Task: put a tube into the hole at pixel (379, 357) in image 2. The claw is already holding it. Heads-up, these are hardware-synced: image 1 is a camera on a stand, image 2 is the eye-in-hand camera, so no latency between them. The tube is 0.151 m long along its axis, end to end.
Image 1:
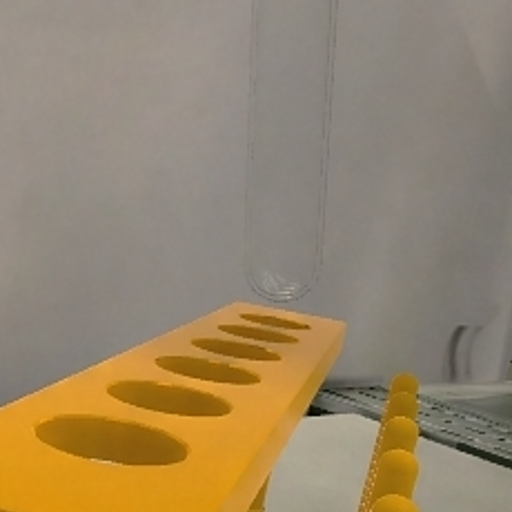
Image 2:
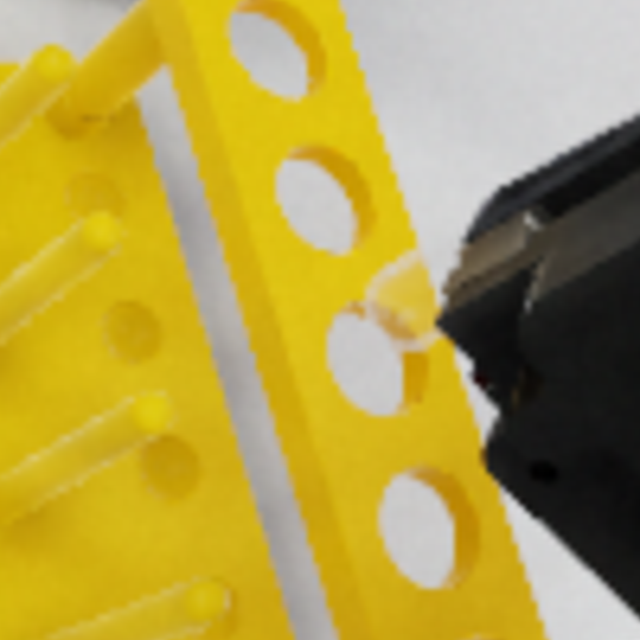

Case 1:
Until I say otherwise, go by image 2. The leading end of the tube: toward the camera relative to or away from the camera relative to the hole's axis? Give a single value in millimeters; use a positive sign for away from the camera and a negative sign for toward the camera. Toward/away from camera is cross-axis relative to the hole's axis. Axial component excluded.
-11.2
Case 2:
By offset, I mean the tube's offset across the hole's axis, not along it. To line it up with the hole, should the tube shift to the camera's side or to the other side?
the other side
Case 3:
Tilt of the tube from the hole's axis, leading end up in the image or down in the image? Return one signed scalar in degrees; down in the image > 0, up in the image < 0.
1.5
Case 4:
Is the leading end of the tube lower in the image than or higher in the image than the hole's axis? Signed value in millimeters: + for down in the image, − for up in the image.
-5.4
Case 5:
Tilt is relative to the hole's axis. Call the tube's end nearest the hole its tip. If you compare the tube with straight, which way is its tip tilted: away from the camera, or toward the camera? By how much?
Toward the camera, 9.4 degrees
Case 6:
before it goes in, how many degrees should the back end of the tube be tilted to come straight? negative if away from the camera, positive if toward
+9.4°
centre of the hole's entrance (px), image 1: (208, 369)
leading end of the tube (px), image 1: (280, 301)
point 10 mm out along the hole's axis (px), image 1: (217, 322)
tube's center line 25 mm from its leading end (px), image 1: (286, 168)
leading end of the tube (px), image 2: (378, 323)
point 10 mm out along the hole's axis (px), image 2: (412, 340)
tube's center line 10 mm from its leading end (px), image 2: (419, 299)
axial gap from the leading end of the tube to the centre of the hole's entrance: 16.7 mm
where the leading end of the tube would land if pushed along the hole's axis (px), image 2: (323, 354)
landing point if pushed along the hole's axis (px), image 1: (263, 383)
